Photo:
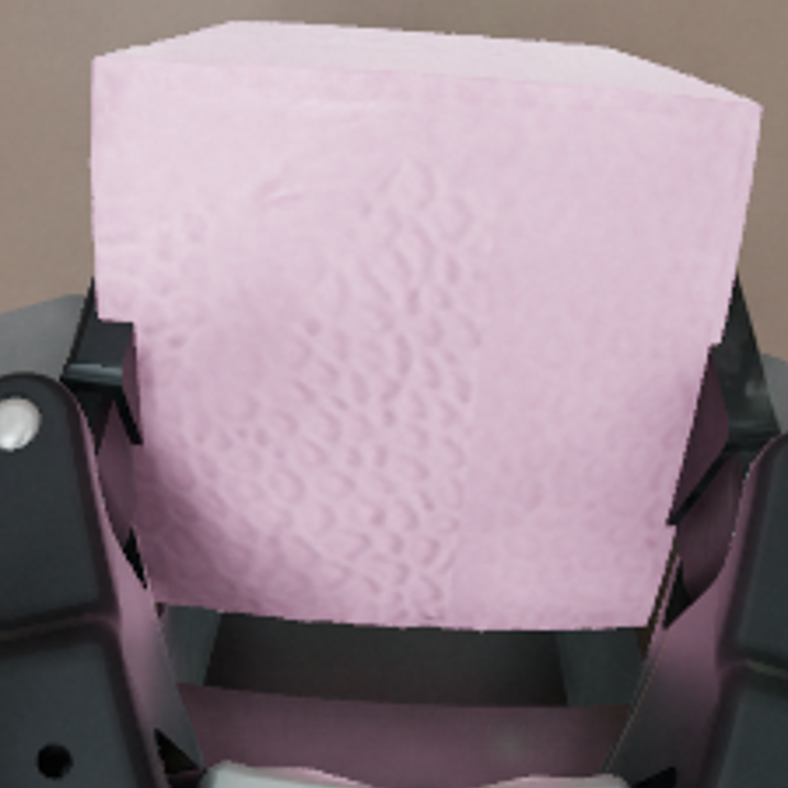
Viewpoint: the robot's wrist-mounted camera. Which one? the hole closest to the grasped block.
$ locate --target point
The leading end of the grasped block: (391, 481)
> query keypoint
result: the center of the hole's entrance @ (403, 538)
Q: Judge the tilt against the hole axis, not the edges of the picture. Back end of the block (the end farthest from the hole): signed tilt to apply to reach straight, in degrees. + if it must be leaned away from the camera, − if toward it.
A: -2.5°
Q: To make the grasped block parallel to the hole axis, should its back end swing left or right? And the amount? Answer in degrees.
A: 1.3 degrees right
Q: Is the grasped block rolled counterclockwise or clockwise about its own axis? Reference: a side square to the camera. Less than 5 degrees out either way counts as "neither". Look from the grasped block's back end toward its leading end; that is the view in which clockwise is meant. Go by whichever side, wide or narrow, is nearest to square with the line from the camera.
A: neither
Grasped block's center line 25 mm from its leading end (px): (402, 321)
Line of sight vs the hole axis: 50.2 degrees
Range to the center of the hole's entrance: 12.8 cm
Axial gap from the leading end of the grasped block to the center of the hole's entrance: 9.3 mm
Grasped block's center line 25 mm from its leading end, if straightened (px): (406, 325)
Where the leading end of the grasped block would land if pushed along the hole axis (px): (386, 531)
